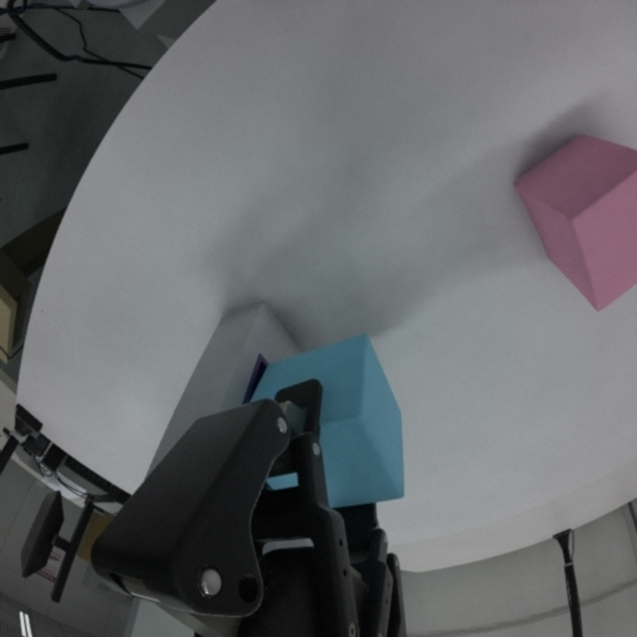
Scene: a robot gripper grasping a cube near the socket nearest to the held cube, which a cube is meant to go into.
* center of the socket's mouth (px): (279, 432)
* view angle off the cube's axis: 58 degrees
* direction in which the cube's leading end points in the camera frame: [-0.89, 0.32, 0.33]
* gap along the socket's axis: 5 mm
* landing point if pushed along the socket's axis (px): (272, 438)
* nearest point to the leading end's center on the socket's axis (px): (286, 431)

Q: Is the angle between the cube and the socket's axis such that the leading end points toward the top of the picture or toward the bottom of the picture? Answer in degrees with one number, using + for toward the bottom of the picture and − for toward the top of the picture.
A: 0

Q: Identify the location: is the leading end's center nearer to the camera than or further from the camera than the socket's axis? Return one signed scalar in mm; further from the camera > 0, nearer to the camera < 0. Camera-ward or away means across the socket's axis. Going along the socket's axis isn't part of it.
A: -8

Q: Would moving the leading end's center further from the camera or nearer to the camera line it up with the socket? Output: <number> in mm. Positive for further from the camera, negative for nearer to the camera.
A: 8

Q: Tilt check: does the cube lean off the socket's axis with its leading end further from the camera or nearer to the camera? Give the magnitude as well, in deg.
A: nearer, 1 degree

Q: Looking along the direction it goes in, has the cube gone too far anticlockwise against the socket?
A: No

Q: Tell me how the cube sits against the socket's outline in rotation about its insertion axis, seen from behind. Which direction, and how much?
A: Clockwise, 11 degrees
